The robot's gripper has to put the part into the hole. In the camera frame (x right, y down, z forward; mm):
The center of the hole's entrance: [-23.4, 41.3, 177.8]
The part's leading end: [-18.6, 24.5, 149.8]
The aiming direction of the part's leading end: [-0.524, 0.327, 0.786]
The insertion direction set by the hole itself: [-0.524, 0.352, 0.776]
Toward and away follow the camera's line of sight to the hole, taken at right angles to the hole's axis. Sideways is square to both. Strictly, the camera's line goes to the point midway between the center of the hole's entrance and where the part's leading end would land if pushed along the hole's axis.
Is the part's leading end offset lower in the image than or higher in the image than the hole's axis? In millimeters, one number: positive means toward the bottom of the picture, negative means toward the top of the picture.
-9.6

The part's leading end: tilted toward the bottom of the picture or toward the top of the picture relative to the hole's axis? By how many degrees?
Up, 1 deg

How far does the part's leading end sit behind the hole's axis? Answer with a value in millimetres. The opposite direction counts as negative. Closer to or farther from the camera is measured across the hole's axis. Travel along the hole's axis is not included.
-9.4

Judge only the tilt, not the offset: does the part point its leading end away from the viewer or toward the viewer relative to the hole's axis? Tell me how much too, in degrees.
Away, 1 deg
